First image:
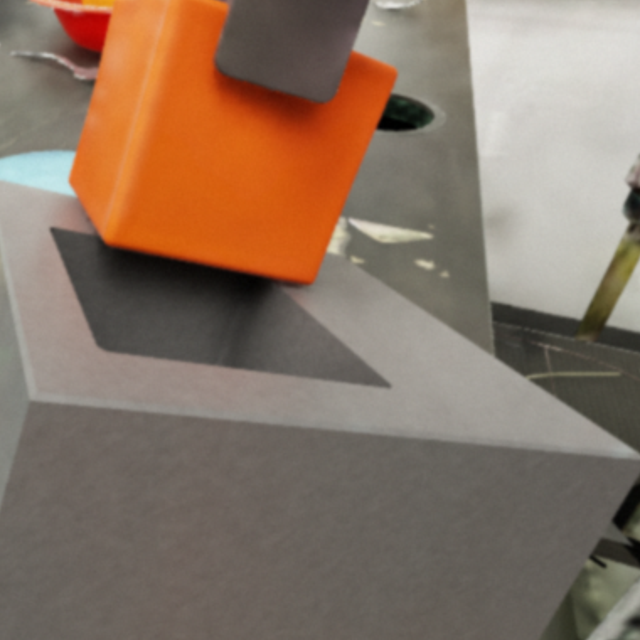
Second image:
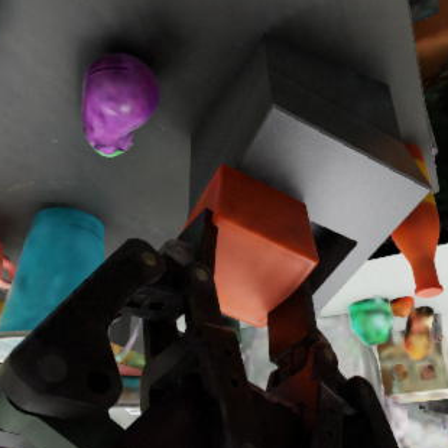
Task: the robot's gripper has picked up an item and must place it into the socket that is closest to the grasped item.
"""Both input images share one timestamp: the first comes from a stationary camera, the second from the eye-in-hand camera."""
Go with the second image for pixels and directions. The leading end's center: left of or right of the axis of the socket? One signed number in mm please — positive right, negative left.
-26
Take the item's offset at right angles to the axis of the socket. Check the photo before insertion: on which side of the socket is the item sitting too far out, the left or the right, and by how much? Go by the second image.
The left, 26 mm
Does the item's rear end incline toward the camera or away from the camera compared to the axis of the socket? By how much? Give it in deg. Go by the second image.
Toward, 0.3 deg
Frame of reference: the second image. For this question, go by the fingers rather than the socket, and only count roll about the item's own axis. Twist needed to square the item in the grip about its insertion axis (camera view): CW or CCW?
CW
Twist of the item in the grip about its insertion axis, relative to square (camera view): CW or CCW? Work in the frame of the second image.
CCW
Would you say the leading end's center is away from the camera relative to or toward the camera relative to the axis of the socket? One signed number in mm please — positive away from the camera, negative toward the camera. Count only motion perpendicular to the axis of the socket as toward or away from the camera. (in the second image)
-29
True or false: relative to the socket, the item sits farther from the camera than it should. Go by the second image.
False
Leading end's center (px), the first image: (178, 231)
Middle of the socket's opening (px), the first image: (200, 297)
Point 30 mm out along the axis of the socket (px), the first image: (260, 124)
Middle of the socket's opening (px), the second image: (295, 256)
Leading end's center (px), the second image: (242, 218)
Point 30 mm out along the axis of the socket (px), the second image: (302, 295)
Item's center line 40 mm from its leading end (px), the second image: (241, 270)
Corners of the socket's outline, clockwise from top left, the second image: (280, 206), (359, 242), (309, 299), (236, 270)
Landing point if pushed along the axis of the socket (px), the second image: (242, 217)
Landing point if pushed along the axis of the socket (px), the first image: (177, 234)
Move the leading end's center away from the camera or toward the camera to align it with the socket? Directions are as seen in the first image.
Toward
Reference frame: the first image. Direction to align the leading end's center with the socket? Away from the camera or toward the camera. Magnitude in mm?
Toward, 38 mm
